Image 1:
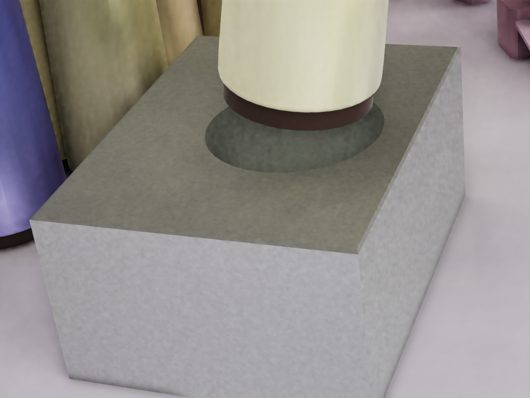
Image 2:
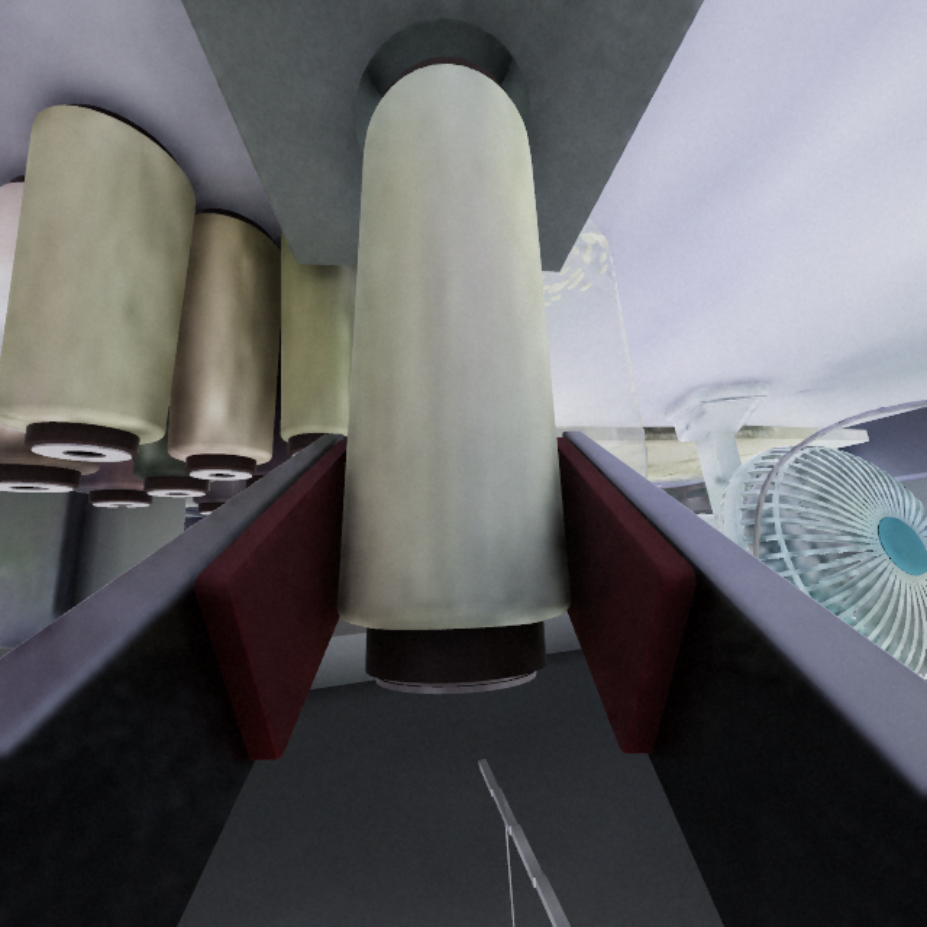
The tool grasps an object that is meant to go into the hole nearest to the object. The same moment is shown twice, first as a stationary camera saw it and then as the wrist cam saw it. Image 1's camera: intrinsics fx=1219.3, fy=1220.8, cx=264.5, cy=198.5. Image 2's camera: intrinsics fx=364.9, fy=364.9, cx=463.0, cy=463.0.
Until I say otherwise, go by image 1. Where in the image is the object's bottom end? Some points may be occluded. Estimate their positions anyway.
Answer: (298, 95)

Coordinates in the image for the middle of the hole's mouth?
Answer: (294, 126)

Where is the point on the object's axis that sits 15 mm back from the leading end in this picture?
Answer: (301, 41)

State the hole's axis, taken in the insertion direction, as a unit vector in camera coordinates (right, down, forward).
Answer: [0.11, 0.85, 0.52]

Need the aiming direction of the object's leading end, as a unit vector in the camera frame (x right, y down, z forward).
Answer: [-0.05, 0.85, 0.52]

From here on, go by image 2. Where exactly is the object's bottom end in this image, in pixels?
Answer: (447, 158)

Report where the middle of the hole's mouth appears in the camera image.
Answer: (444, 138)

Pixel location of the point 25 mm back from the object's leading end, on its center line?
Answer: (449, 225)

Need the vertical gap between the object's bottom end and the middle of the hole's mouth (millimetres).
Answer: 9.6 mm

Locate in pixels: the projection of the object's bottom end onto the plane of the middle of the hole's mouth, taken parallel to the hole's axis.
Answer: (445, 129)

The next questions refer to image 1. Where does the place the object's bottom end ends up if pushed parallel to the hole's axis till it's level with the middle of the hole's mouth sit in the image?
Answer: (301, 127)

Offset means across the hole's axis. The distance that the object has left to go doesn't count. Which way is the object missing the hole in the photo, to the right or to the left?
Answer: It's missing it to the right.

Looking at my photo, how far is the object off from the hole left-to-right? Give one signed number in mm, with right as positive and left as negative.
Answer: +2.0 mm

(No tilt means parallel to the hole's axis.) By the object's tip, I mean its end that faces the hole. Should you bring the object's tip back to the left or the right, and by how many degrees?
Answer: The right, 9°

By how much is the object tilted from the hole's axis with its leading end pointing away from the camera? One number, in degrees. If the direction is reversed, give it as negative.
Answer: 0

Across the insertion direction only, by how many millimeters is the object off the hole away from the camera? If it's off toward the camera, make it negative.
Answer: -1.0 mm

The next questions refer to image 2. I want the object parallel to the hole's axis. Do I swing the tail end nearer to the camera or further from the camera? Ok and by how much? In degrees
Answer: further, 9°

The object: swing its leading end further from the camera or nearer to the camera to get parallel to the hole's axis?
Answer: nearer
